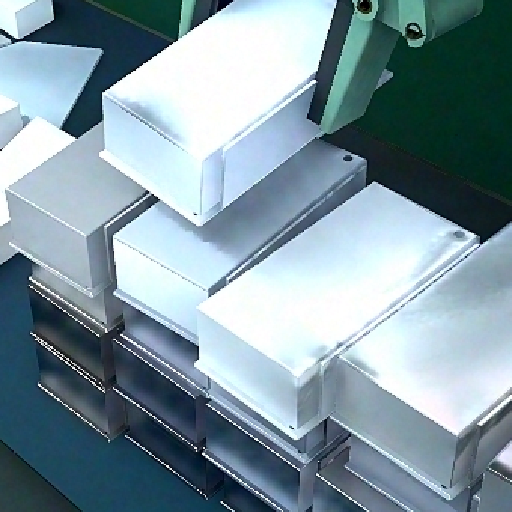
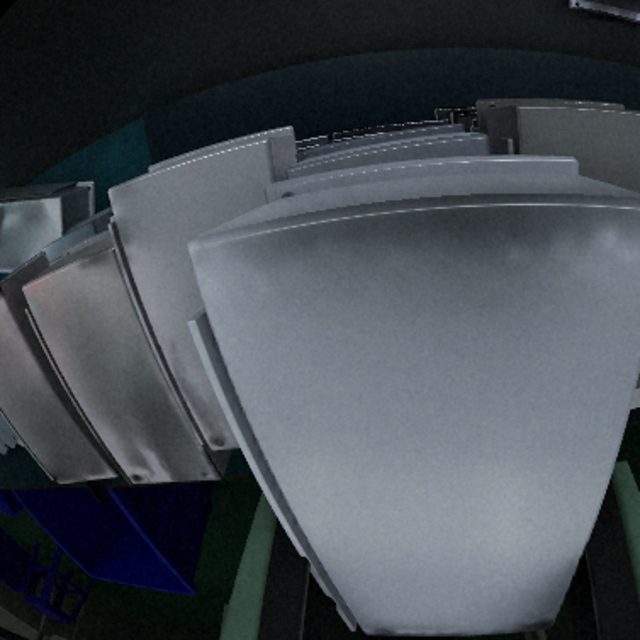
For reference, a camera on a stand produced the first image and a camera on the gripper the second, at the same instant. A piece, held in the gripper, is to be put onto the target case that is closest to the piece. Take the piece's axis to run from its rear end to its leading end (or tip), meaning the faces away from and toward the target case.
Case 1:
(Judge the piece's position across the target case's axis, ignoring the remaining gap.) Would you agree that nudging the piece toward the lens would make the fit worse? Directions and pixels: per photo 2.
No
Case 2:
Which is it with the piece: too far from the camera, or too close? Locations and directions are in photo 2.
Too far from the camera, 7 mm.
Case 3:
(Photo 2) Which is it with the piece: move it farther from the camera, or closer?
Move it closer to the camera, 7 mm.
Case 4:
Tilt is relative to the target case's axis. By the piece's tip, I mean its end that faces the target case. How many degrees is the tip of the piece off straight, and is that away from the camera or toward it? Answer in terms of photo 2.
4.1°, away from the camera
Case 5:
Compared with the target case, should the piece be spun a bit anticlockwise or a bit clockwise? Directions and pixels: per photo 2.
anticlockwise
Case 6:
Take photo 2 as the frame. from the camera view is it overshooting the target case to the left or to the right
to the right
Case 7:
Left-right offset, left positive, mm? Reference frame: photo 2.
-3 mm
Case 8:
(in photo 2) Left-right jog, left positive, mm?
3 mm
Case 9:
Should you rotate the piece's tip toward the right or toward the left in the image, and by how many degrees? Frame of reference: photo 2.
Toward the left, 7.6°
